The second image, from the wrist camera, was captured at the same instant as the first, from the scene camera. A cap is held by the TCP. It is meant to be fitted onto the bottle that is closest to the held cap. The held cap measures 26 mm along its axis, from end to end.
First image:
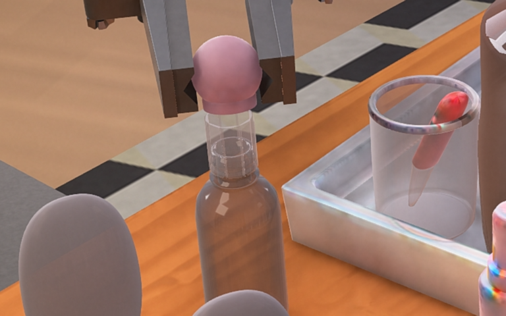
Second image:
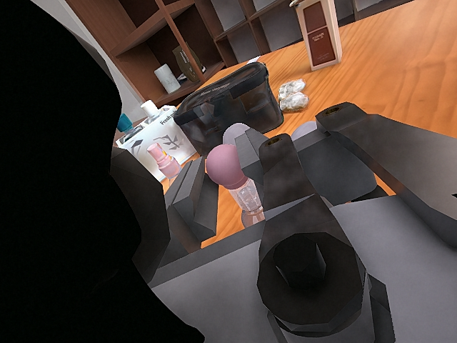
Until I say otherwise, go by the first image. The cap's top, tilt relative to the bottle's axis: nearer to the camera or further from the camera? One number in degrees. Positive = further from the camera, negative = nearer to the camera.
10

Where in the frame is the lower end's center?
(230, 106)

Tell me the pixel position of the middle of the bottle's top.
(228, 116)

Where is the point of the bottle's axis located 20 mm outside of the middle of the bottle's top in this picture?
(224, 66)

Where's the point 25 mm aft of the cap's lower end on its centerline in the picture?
(222, 38)

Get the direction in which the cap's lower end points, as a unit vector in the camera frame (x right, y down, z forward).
[0.10, 0.93, 0.36]

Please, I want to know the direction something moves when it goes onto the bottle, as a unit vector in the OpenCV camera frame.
[0.08, 0.85, 0.51]

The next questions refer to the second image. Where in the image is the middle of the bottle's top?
(238, 181)

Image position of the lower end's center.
(235, 177)

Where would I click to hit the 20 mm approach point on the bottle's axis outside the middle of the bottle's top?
(224, 158)

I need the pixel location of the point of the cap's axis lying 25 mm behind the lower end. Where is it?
(217, 151)

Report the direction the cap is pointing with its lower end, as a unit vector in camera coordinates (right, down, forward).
[0.43, 0.60, 0.68]

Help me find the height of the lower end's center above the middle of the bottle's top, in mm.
4.0 mm

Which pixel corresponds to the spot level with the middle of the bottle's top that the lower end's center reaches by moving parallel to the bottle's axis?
(237, 181)

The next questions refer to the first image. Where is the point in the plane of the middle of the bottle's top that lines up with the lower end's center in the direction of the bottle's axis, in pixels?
(231, 116)
